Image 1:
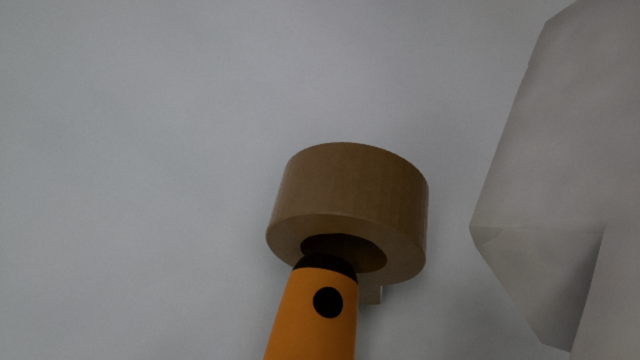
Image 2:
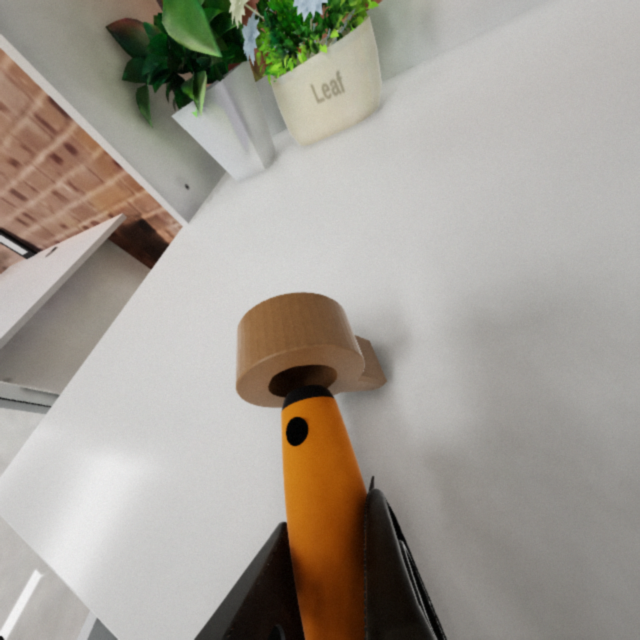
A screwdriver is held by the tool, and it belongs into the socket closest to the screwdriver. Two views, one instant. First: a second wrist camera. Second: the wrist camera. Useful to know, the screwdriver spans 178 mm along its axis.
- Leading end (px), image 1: (327, 263)
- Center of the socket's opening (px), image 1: (343, 254)
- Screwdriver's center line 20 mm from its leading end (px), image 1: (315, 325)
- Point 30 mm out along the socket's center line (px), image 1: (326, 354)
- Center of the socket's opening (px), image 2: (303, 382)
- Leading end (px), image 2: (306, 393)
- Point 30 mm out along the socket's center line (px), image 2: (320, 471)
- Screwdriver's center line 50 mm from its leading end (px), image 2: (338, 564)
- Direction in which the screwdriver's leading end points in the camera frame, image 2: [-0.22, -0.76, 0.61]
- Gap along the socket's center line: 1.5 mm
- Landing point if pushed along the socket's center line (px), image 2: (305, 389)
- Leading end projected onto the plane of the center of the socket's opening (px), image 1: (328, 259)
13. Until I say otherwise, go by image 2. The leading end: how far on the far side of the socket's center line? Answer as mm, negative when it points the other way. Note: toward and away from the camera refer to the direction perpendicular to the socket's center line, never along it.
+7.4
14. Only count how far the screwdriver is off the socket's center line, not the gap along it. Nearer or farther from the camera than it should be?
farther
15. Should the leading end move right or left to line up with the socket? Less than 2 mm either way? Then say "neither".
neither
